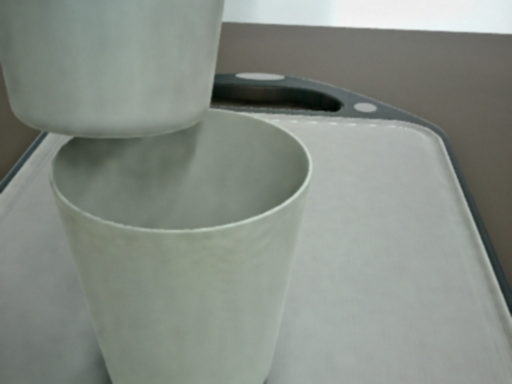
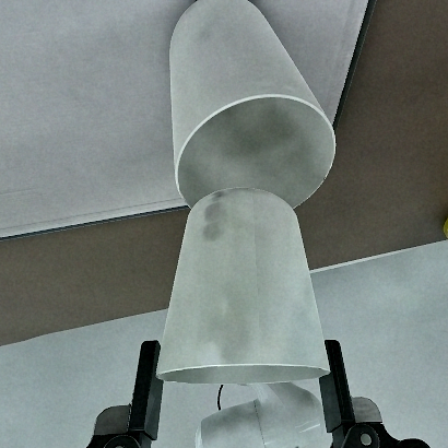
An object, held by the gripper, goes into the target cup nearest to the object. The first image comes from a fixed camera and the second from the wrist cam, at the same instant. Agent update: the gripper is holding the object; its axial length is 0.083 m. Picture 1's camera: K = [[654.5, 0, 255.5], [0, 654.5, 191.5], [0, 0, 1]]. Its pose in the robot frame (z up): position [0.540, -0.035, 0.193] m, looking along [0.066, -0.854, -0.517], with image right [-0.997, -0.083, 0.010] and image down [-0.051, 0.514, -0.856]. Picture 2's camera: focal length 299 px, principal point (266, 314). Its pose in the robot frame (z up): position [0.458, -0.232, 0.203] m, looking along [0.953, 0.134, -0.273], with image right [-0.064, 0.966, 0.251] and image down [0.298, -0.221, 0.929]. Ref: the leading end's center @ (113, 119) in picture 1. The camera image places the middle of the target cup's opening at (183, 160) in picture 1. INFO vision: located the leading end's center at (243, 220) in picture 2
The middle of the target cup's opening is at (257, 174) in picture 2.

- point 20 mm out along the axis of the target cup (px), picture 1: (179, 97)
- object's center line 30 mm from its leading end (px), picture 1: (110, 16)
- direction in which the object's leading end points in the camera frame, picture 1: [-0.04, 0.95, 0.31]
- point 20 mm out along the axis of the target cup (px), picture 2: (268, 209)
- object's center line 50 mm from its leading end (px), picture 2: (244, 308)
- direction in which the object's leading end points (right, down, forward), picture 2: [-0.03, -0.95, 0.30]
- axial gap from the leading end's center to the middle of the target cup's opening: 8.0 mm
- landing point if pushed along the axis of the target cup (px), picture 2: (240, 208)
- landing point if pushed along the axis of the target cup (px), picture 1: (116, 143)
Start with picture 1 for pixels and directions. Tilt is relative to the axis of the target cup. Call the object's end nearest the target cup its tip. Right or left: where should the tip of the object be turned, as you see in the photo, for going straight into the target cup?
right
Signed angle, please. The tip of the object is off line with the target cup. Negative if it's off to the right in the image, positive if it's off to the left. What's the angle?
4°
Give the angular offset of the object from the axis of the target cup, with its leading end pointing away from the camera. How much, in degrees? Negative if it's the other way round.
-12
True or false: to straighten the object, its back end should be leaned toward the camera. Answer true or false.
true
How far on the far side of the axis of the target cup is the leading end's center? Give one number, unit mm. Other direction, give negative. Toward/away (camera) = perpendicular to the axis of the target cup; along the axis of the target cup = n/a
14.4
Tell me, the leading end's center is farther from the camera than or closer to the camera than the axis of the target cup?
farther
